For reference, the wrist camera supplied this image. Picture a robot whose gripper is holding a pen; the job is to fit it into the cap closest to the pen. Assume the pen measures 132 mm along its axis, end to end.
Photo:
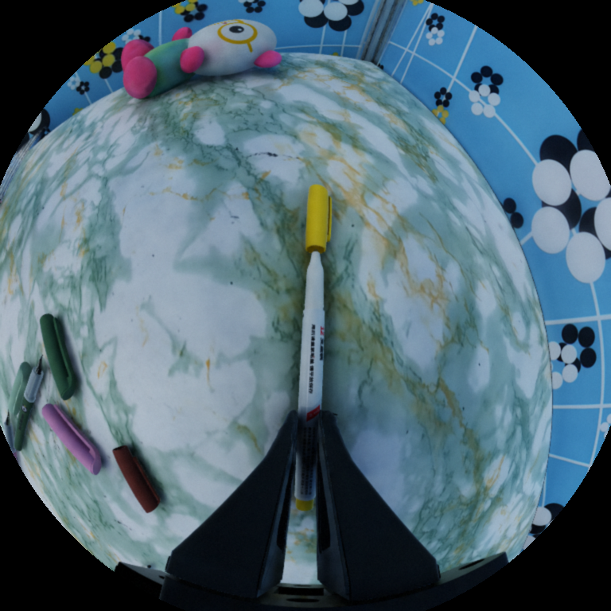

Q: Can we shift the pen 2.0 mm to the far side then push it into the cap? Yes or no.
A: No. Tilt the pen's back end 2° to the far side, pivoting on its leading end. Then make that move, and guide it straight in.
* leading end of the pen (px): (315, 249)
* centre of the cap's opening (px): (315, 249)
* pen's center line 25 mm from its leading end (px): (314, 295)
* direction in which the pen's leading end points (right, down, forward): [0.04, -0.97, 0.25]
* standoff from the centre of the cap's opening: 0.6 mm
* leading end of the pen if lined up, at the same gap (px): (315, 250)
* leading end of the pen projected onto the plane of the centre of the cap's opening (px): (315, 248)
